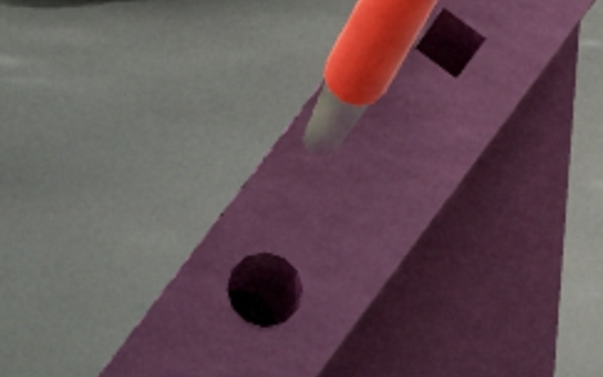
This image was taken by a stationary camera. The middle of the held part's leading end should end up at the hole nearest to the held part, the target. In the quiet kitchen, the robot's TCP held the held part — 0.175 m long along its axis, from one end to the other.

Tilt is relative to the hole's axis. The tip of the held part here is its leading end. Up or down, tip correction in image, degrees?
Up 9°
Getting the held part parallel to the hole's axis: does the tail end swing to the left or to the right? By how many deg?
3 degrees left
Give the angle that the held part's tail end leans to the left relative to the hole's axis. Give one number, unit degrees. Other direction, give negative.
-3
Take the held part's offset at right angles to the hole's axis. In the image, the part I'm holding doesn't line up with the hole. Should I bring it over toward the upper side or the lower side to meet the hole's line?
lower
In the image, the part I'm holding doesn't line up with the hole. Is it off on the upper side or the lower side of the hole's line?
upper
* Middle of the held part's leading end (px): (320, 140)
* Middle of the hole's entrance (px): (265, 289)
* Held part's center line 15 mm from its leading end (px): (358, 72)
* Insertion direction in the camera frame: [-0.25, 0.28, 0.93]
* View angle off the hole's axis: 16 degrees
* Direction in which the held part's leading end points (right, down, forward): [-0.29, 0.43, 0.86]
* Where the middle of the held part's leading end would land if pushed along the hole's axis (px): (290, 185)
